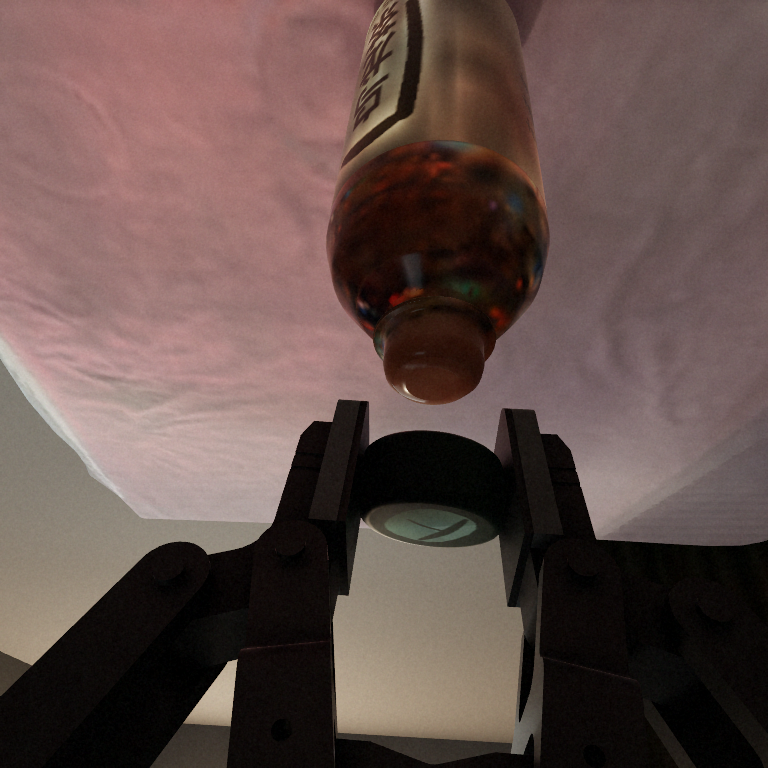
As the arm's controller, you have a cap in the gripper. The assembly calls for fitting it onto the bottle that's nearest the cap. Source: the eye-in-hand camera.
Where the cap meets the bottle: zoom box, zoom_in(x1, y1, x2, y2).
zoom_in(310, 260, 580, 530)
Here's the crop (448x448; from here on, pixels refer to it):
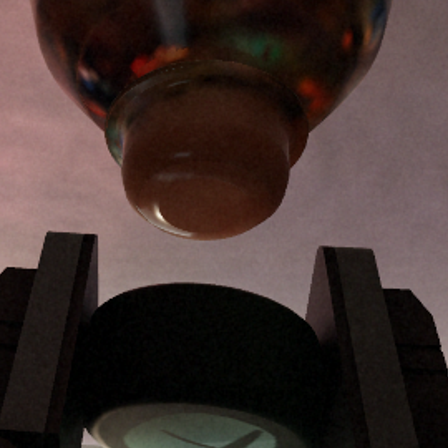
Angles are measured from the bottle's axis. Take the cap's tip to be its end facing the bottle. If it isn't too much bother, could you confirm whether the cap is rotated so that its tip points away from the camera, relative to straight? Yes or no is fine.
No
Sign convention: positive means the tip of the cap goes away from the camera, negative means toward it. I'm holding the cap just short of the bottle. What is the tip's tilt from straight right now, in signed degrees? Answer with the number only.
-4
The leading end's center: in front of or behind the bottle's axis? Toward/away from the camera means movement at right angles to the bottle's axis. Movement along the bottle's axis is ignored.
In front
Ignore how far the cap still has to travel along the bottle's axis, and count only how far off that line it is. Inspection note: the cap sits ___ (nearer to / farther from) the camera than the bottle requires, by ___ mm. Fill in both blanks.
Nearer to, 4.1 mm
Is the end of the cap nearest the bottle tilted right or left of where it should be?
right
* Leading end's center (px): (202, 330)
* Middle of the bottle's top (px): (205, 207)
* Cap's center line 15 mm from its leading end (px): (197, 438)
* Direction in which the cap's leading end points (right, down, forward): [0.09, -0.84, 0.54]
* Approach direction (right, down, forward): [0.05, -0.80, 0.60]
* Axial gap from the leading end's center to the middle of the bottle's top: 23.9 mm
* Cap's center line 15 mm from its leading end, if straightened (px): (202, 435)
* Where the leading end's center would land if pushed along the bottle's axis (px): (203, 190)
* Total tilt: 5°
